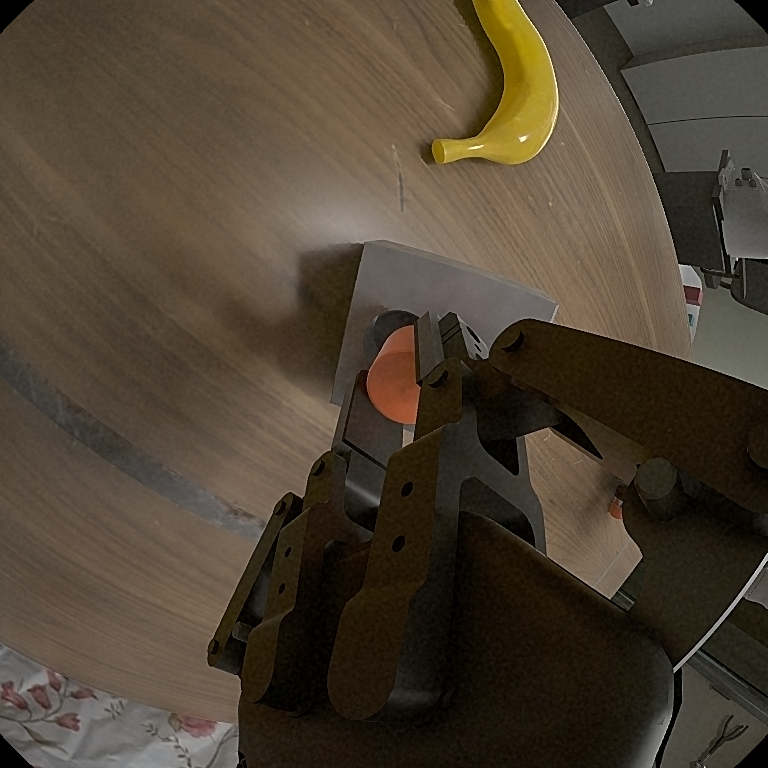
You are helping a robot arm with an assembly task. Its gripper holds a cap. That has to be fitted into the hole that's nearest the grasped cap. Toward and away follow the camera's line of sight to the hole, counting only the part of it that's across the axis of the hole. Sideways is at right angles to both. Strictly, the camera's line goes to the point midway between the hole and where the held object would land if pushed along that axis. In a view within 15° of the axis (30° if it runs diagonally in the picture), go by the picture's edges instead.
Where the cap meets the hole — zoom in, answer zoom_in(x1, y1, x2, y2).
zoom_in(350, 270, 570, 490)
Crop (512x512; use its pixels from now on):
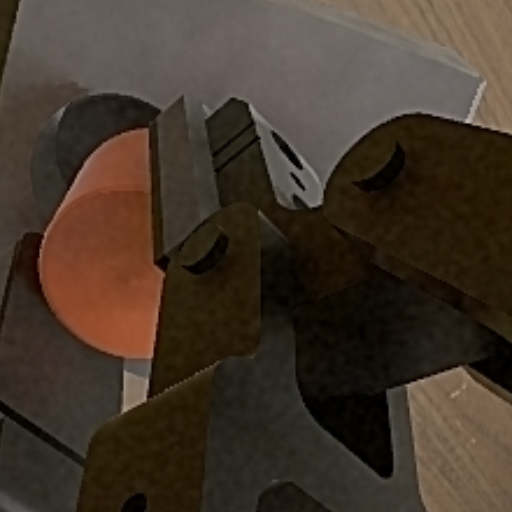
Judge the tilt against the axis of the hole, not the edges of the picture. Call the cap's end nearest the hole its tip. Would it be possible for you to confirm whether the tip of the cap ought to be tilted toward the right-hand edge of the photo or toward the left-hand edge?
It ought to be tilted toward the right-hand edge.
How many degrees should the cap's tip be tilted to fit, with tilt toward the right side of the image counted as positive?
3°
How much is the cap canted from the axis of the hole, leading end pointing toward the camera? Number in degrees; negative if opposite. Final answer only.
+1
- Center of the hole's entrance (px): x=113, y=178
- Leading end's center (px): x=156, y=209
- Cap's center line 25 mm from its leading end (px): x=131, y=280
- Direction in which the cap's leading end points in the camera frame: [0.22, -0.44, 0.87]
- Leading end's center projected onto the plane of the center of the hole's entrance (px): x=159, y=202
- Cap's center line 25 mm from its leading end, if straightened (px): x=125, y=273
